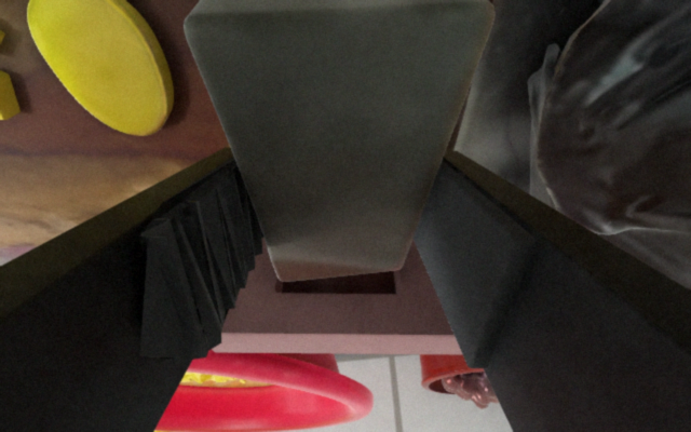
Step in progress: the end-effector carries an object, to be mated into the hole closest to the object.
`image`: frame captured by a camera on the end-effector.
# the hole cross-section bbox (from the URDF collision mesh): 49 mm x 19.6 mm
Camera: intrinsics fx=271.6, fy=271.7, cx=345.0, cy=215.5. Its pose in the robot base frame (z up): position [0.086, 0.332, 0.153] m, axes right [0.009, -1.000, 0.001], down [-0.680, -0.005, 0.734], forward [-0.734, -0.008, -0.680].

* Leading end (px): [338, 257]
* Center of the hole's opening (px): [338, 270]
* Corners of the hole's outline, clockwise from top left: [281, 250], [396, 251], [402, 294], [273, 293]
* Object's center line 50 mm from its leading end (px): [338, 156]
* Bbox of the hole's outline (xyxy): [273, 250, 402, 294]
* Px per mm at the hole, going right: 2.5
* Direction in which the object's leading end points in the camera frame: [-0.02, 0.63, 0.78]
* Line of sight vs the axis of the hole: 31°
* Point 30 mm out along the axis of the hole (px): [337, 221]
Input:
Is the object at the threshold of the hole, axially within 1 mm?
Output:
No
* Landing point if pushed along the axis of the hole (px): [338, 264]
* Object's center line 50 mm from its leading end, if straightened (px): [336, 148]
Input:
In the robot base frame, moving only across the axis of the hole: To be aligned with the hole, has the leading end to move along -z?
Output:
No
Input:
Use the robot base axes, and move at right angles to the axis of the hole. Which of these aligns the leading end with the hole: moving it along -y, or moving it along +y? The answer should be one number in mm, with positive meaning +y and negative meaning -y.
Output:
0
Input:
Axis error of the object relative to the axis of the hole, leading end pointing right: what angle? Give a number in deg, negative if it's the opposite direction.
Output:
0
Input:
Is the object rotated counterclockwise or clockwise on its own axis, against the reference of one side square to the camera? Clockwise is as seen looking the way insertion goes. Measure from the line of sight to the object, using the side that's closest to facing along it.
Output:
Counterclockwise
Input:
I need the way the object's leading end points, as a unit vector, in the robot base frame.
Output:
[-1.00, 0.01, -0.07]
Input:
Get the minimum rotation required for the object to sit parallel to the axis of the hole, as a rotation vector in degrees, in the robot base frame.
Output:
[0, 4, 0]
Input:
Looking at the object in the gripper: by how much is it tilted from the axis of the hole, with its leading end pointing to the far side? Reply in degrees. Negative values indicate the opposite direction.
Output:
4
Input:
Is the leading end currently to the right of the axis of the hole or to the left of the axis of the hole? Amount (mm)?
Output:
0 mm
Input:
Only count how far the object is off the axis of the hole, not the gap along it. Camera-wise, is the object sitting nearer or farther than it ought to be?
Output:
farther
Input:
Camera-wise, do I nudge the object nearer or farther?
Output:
nearer
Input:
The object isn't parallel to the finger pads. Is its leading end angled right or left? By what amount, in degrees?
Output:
0°
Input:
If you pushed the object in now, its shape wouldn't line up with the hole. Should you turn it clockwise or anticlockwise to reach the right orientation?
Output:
Turn it clockwise.
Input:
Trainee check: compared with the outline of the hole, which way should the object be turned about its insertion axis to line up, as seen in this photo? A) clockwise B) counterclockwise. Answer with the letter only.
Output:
A
